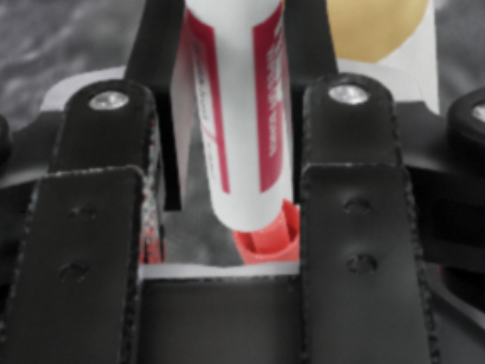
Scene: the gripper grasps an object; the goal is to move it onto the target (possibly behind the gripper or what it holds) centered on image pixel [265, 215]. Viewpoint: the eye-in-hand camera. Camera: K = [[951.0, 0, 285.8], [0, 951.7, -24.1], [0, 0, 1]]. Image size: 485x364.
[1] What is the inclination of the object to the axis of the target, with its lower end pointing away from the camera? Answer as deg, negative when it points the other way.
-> +11
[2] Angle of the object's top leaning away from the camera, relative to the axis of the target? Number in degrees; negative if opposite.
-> -11
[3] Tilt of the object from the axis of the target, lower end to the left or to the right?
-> Left
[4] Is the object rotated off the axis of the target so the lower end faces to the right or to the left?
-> Left
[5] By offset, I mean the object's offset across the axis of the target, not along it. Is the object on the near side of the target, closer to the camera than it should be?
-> Yes
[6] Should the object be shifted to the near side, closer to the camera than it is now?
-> No
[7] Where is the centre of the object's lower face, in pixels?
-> (247, 199)
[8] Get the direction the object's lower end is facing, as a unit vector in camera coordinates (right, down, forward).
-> [0.00, 0.63, 0.78]
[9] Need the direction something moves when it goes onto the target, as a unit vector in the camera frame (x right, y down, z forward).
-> [0.14, 0.73, 0.66]
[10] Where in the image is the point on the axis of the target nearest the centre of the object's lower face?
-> (254, 176)
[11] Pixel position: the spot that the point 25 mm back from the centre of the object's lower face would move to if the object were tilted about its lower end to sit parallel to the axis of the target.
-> (228, 134)
